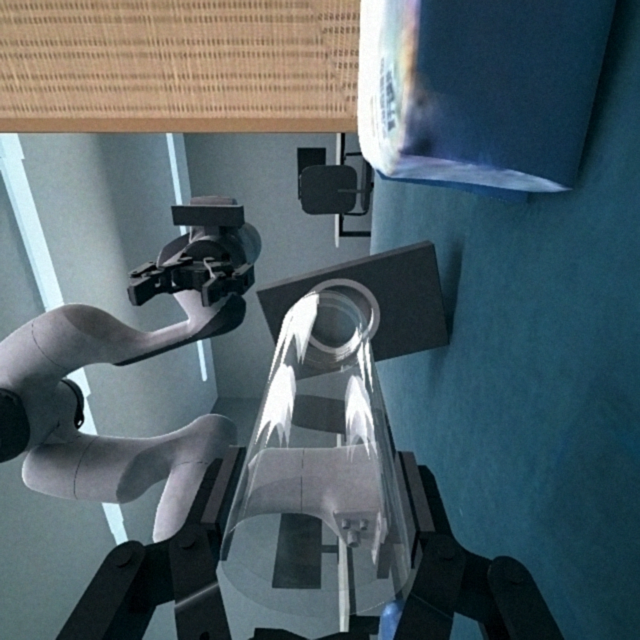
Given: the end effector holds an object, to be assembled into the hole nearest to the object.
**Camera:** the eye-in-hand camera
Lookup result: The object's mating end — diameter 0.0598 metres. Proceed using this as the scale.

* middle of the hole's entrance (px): (339, 317)
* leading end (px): (325, 322)
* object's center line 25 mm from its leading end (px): (324, 336)
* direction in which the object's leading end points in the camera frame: [0.03, -0.44, 0.90]
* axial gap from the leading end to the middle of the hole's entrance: 21.4 mm
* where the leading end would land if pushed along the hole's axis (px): (325, 312)
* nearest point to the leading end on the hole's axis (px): (340, 327)

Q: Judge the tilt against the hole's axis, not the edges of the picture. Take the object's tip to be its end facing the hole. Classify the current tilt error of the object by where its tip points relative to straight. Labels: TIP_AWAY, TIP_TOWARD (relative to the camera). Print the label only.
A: TIP_TOWARD

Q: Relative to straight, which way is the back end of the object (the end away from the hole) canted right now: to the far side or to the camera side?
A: Far side

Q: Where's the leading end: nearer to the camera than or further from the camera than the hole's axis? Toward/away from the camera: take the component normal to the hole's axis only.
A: nearer

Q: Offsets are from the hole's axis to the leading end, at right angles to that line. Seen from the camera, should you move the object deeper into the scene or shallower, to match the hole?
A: Deeper

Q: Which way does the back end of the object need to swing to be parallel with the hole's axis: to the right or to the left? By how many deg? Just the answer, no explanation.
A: right, 1°
